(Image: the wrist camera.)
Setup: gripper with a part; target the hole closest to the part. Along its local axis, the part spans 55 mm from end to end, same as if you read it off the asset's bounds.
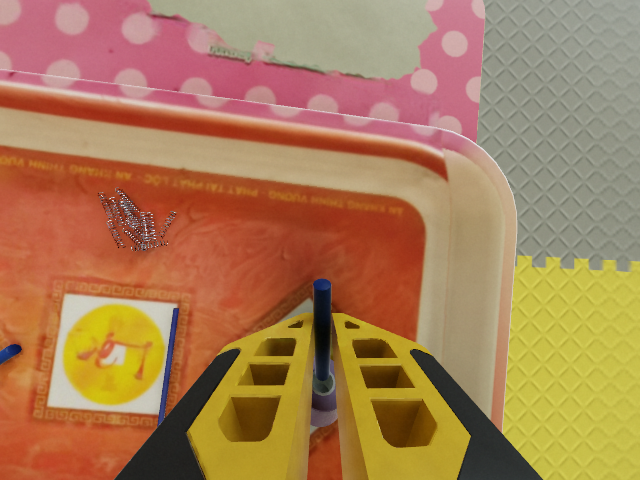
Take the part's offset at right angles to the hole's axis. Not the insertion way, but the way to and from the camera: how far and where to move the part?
2.3 mm closer to the camera
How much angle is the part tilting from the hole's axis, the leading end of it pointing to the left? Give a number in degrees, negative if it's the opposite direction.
-7
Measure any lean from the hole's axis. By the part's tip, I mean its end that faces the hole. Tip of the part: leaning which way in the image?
Right
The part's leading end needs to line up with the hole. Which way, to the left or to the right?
Right
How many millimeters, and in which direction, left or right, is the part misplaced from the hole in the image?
0.8 mm, left
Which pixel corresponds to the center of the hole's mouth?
[322, 381]
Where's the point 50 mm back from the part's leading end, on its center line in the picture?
[322, 293]
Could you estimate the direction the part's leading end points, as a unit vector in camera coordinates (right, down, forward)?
[0.01, 0.88, 0.48]
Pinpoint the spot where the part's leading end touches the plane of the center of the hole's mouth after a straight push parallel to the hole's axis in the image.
[322, 375]
